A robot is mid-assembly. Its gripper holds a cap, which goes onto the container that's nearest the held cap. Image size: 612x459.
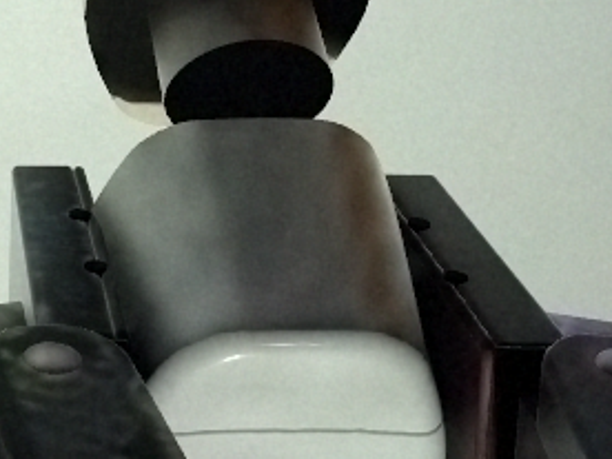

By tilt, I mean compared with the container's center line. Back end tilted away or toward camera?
toward
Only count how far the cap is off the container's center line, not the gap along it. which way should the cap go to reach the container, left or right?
right
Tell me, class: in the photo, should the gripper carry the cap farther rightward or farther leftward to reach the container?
It should carry it farther rightward.
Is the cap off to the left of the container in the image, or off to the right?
It's off to the left.
